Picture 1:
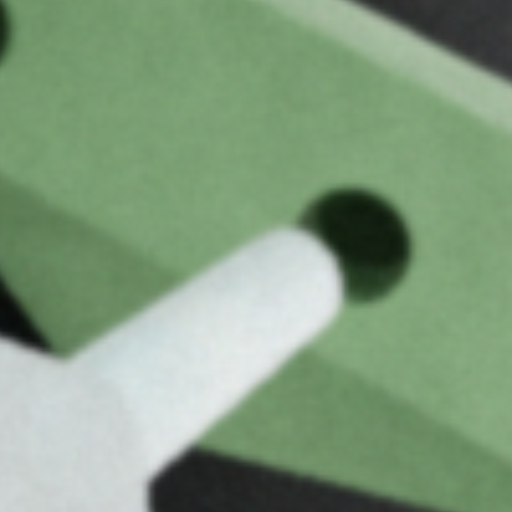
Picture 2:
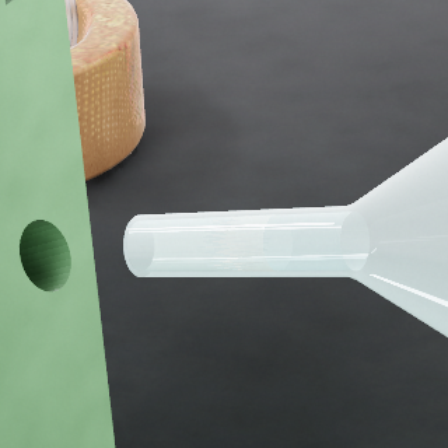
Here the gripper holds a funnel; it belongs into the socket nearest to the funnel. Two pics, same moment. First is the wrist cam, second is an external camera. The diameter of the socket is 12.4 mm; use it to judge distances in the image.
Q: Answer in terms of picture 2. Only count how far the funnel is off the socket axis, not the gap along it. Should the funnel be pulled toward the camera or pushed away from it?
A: pushed

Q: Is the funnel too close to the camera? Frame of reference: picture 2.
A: Yes.

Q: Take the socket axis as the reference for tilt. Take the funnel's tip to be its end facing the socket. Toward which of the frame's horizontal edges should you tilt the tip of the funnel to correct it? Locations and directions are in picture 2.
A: Toward the bottom edge

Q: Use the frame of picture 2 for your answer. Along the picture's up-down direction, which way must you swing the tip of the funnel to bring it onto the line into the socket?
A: Downward

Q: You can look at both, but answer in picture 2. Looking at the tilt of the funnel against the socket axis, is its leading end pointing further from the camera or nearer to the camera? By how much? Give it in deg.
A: 6 degrees nearer

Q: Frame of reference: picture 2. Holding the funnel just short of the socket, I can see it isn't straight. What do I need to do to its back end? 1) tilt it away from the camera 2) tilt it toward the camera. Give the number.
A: 2
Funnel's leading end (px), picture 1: [291, 281]
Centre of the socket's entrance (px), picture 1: [351, 246]
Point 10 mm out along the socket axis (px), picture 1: [336, 270]
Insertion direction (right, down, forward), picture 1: [0.26, -0.09, 0.96]
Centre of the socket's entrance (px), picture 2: [45, 255]
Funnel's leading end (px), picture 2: [140, 246]
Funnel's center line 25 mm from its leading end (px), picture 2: [272, 243]
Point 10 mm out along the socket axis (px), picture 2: [88, 243]
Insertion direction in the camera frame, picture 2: [-0.74, 0.22, 0.64]
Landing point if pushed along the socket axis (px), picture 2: [44, 272]
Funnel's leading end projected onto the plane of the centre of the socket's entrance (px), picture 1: [330, 226]
